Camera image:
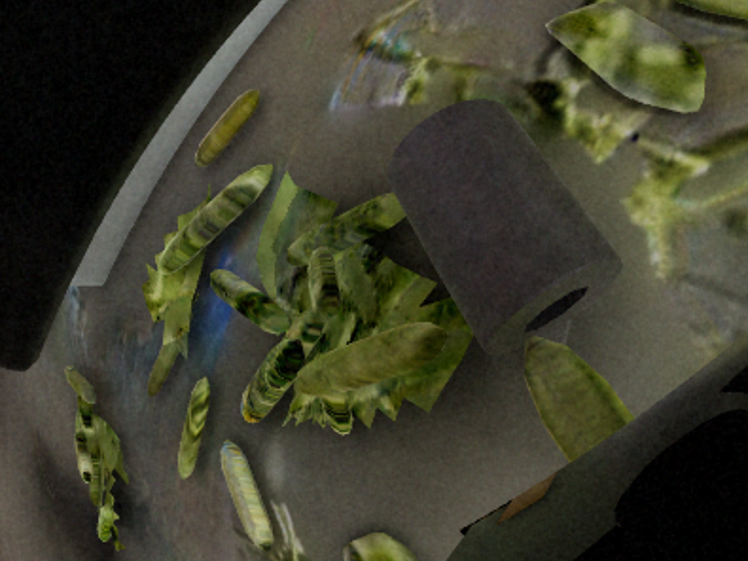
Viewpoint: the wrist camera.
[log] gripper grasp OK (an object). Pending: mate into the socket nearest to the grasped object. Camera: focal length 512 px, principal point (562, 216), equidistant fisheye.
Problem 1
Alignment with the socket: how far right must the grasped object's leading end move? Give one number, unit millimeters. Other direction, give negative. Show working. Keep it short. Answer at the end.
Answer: Leading end at (529, 338), socket at (556, 310)
Gap along the axis ≈ 2.7 mm
Pushed straight in, it lands at (521, 325)
Its miss has a component of 38.0 px left
Scale that way ≈ 5.48 px/mm
Offset = 38.0 / 5.48 = 6.9 mm
Answer: 6.9
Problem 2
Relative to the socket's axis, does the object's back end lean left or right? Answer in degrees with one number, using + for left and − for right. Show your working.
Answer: Leading end at (529, 338)
20 mm back along its center line: (594, 432)
If it were straight, that would be at (593, 433)
The difference has a component of 2.3 px right
At about 5.89 px/mm, that's 2.3 / 5.89 = 0.4 mm
Its back end leans asin(0.4 / 20) = 1° that way, so its leading end points left
Answer: -1
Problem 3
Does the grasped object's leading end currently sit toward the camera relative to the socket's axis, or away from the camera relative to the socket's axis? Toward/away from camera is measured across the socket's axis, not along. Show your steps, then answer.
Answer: Leading end at (529, 338), socket at (556, 310)
Gap along the axis ≈ 2.7 mm
Pushed straight in, it lands at (521, 325)
Its miss has a component of 5.9 px toward the camera
Scale that way ≈ 1.27 px/mm
Offset = 5.9 / 1.27 = 4.6 mm
Answer: toward
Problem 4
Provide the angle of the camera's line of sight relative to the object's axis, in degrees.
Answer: 79 deg
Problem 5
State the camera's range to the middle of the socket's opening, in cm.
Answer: 9.6 cm
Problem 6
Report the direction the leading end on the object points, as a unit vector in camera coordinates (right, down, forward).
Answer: [-0.57, -0.75, 0.34]
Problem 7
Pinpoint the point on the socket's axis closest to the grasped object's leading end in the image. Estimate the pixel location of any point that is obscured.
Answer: (564, 321)
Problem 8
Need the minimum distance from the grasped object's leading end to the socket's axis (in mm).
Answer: 8.4 mm
